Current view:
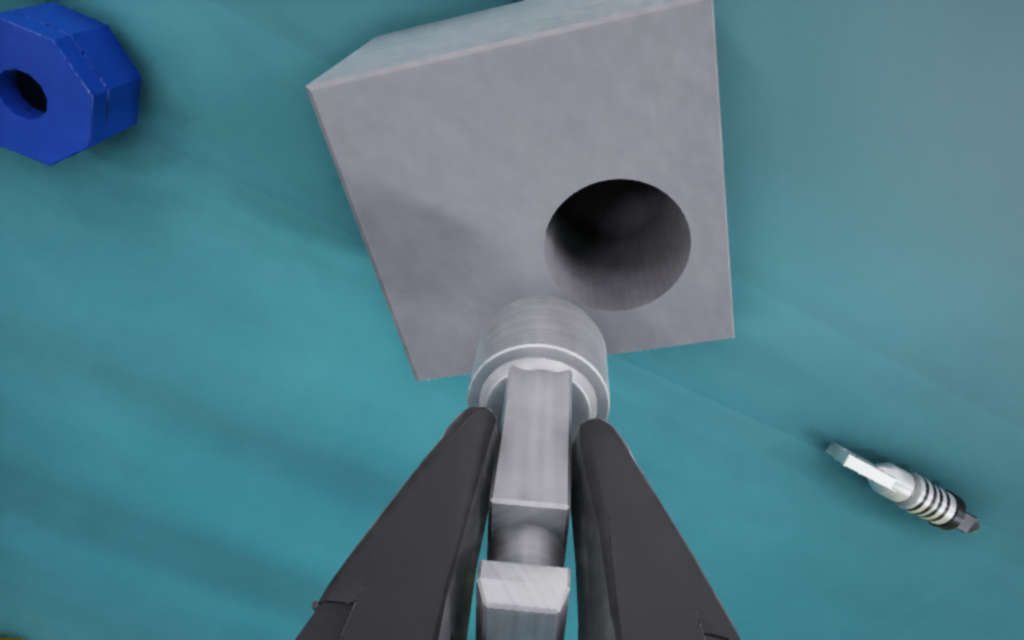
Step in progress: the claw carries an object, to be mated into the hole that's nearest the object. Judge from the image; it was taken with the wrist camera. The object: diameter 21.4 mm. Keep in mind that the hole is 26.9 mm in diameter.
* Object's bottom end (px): (542, 345)
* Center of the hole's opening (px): (616, 248)
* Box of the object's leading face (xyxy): [483, 293, 602, 393]
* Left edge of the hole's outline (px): (543, 250)
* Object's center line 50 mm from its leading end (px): (522, 598)
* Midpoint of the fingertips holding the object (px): (534, 439)
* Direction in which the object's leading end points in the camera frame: [0.08, -0.50, 0.86]
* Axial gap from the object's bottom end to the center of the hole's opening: 18.5 mm
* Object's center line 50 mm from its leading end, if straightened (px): (523, 609)
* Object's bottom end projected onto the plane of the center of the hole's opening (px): (546, 291)

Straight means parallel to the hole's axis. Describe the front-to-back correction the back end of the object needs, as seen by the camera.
Leaning away from the camera

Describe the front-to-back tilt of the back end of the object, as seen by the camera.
Leaning toward the camera

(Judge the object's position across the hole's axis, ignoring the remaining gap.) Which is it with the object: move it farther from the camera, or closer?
Move it closer to the camera, 8.8 mm.

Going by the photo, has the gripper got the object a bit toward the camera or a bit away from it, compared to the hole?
A bit away from the camera, 8.8 mm.

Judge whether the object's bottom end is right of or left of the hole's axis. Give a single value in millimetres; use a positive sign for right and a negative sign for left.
-13.3
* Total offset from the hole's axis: 15.9 mm
